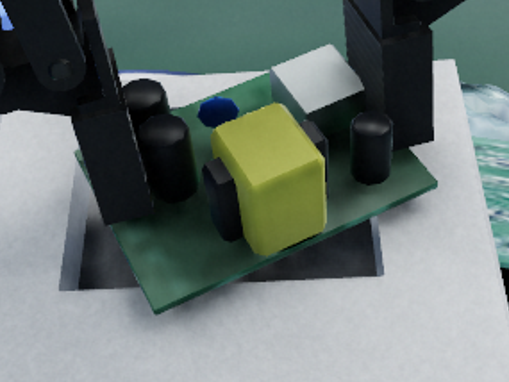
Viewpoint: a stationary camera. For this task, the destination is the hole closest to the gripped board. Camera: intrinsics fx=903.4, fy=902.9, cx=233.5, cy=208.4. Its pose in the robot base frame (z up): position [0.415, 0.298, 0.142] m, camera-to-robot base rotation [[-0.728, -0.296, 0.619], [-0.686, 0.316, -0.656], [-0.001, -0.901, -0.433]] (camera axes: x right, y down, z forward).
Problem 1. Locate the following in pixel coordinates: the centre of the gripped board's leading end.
(249, 171)
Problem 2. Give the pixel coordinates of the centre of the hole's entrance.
(220, 187)
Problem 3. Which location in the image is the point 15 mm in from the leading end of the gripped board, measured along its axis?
(240, 105)
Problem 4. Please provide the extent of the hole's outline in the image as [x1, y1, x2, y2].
[58, 96, 384, 291]
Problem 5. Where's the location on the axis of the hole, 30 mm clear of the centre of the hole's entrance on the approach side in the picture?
(199, 50)
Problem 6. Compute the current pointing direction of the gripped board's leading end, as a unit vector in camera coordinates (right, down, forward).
[0.10, 0.62, 0.78]
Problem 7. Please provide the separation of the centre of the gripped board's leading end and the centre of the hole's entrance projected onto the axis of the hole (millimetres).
3 mm
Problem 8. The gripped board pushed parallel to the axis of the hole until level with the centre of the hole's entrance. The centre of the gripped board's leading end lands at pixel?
(250, 181)
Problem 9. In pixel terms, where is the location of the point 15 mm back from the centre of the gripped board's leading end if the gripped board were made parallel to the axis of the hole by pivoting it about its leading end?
(242, 106)
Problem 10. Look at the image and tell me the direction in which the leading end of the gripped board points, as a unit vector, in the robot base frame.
[0.23, -0.38, -0.90]
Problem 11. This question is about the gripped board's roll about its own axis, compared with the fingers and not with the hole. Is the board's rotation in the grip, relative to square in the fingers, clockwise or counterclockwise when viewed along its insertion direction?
Counterclockwise
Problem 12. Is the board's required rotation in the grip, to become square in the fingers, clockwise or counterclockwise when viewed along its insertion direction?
Clockwise
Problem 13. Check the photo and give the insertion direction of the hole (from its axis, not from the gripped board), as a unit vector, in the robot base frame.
[0.25, -0.38, -0.89]
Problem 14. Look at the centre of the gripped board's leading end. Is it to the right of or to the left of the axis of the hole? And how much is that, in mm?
Right, 5 mm
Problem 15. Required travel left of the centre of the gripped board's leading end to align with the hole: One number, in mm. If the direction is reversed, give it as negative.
+5
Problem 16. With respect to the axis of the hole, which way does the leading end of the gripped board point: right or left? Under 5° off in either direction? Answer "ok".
ok
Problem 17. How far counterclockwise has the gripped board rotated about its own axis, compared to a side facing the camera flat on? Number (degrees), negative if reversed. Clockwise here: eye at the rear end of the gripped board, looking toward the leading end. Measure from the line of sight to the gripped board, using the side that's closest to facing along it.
+20
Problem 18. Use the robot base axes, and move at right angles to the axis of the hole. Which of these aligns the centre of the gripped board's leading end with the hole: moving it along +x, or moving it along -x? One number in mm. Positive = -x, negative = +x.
-3
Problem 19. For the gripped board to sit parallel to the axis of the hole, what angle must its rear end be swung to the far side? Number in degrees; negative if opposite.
-1
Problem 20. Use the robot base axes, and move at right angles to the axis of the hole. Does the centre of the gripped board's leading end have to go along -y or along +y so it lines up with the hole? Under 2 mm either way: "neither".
+y
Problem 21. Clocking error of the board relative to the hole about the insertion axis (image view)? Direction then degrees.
CCW 25 deg
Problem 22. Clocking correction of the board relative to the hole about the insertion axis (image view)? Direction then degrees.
CW 25 deg
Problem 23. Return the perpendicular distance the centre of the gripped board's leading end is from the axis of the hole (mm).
5 mm
